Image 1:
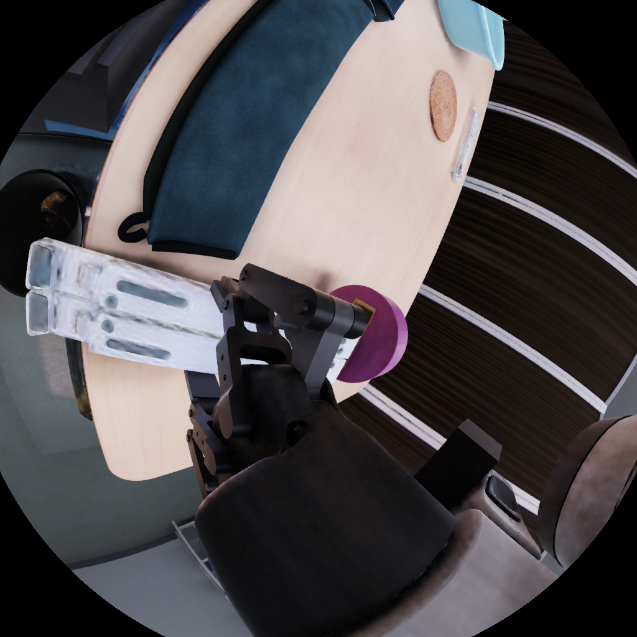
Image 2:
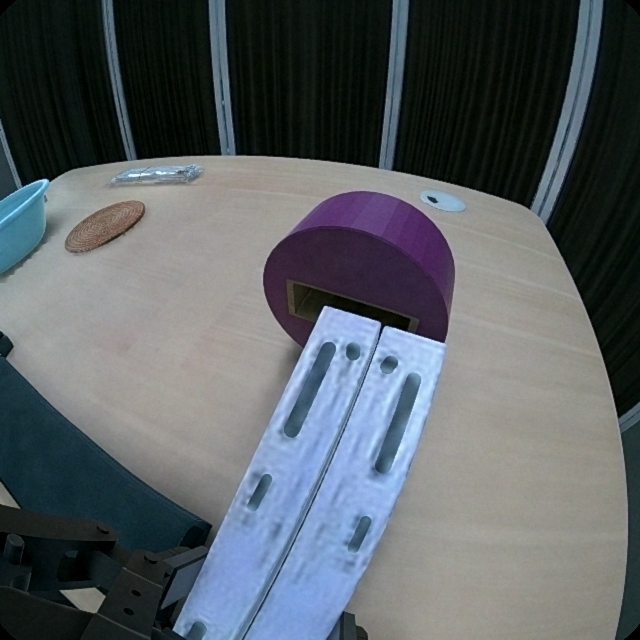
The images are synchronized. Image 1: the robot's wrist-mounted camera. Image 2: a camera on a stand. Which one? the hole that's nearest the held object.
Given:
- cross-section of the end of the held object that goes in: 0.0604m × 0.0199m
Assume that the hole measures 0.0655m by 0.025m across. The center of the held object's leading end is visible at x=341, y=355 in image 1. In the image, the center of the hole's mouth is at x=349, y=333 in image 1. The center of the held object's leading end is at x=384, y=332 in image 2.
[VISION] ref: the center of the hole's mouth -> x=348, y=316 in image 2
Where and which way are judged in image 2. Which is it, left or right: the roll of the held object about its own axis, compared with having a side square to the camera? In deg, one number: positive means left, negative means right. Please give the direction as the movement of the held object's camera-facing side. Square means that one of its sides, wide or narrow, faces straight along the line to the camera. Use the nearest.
3
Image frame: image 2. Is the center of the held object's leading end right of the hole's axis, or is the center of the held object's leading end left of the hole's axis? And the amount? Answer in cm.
Right, 2.0 cm
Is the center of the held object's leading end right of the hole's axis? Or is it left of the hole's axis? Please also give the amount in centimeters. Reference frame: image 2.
Right, 2.0 cm
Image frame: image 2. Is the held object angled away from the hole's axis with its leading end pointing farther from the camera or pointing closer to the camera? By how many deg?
Closer, 16 degrees
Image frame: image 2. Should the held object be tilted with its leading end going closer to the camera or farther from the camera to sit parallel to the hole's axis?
Farther
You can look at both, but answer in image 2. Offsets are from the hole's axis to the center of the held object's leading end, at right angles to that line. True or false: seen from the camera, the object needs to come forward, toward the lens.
False
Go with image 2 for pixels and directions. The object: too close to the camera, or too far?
Too close
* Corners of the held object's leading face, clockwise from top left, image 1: x=349, y=326, x=361, y=335, x=333, y=384, x=323, y=373
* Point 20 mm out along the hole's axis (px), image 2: x=334, y=342
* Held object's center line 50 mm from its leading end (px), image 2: x=346, y=430
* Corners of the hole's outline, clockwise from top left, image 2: x=292, y=282, x=411, y=318, x=401, y=349, x=295, y=314
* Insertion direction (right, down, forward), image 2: [0.40, -0.67, 0.62]
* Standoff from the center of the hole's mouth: 1.1 cm
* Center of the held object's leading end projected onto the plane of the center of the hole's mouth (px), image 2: x=389, y=317
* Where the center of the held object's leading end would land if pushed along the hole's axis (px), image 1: x=346, y=355
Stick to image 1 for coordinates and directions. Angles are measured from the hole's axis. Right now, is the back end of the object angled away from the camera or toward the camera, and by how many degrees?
Away from the camera, 13 degrees
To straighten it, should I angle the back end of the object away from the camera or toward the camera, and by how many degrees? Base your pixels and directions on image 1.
Toward the camera, 13 degrees
